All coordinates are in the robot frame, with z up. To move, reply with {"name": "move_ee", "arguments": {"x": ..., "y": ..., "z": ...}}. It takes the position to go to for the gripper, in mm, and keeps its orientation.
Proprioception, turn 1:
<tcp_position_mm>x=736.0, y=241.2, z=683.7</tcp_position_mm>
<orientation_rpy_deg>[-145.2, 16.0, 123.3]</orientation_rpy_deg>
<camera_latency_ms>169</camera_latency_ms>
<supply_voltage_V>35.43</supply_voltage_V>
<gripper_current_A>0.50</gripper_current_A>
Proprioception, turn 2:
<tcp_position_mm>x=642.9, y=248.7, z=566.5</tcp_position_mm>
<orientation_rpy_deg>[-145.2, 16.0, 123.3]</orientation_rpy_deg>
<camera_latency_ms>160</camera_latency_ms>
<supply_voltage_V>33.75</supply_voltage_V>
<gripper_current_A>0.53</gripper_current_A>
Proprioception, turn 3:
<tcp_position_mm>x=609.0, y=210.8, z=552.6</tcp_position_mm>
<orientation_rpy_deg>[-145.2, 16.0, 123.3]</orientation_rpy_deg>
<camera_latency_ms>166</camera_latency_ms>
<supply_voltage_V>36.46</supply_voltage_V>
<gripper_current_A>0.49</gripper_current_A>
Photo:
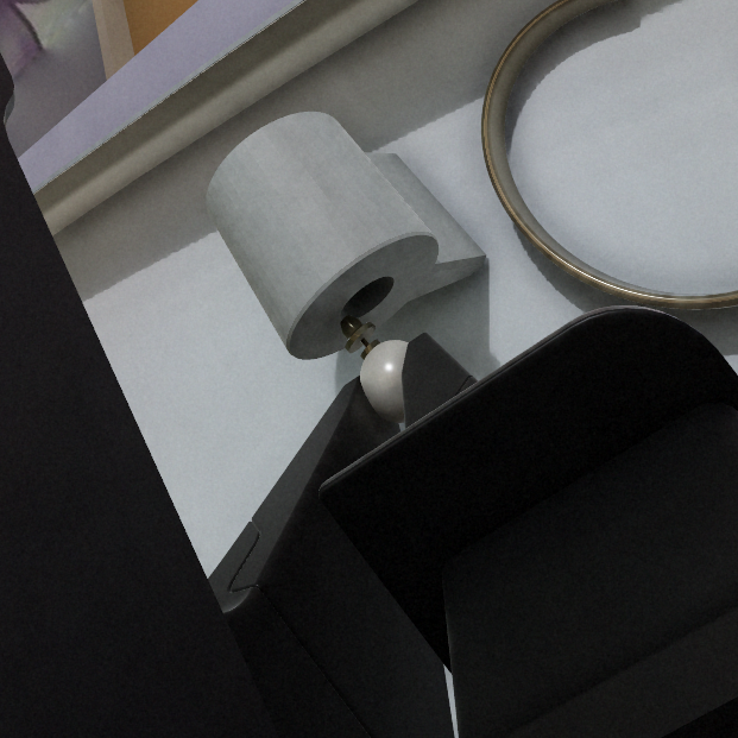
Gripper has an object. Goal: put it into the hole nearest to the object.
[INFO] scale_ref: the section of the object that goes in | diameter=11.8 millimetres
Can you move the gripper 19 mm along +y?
{"name": "move_ee", "arguments": {"x": 609.0, "y": 229.8, "z": 552.6}}
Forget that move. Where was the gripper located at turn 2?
x=642.9, y=248.7, z=566.5
